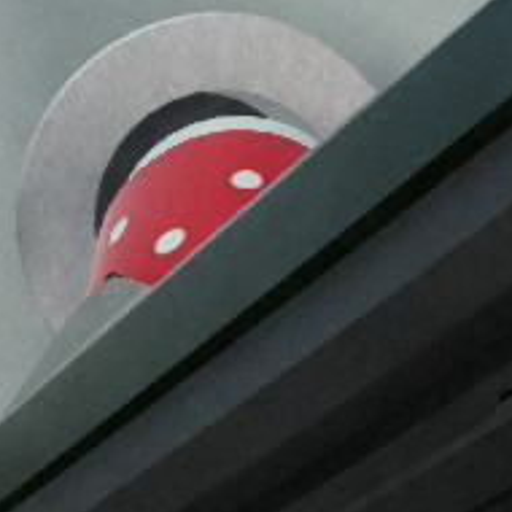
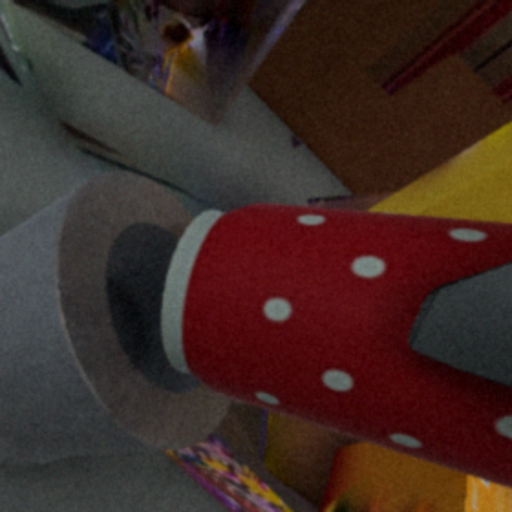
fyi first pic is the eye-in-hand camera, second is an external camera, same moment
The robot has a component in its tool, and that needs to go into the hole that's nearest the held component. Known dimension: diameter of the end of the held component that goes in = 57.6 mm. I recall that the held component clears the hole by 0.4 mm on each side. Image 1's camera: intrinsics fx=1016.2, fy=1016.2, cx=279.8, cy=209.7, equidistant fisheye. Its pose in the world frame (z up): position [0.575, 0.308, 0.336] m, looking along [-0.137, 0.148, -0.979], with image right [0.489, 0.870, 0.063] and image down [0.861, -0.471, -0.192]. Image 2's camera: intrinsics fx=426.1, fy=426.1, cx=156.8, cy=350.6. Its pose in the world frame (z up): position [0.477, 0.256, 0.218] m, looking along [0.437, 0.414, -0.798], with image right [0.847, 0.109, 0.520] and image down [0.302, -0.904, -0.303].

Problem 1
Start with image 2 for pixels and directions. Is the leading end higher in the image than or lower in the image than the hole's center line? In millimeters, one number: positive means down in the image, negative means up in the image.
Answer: -0.4
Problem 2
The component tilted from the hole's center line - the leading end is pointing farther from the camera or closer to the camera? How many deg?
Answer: 2 degrees closer
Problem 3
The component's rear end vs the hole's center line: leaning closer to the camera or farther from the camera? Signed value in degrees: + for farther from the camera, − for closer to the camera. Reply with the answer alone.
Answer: 2
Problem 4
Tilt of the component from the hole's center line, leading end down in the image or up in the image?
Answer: up
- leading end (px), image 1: (238, 226)
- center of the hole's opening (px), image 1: (223, 219)
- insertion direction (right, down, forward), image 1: [-0.22, -0.10, 0.97]
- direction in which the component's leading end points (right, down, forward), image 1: [-0.04, -0.51, 0.86]
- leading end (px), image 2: (203, 294)
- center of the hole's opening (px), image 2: (168, 307)
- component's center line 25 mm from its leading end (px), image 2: (280, 310)
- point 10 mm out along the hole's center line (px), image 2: (193, 299)
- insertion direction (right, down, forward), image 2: [-0.77, 0.19, 0.61]
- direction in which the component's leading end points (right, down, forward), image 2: [-0.84, -0.24, 0.48]
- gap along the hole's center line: 13.6 mm
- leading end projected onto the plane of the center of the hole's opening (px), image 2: (170, 305)
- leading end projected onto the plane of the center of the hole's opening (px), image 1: (228, 219)
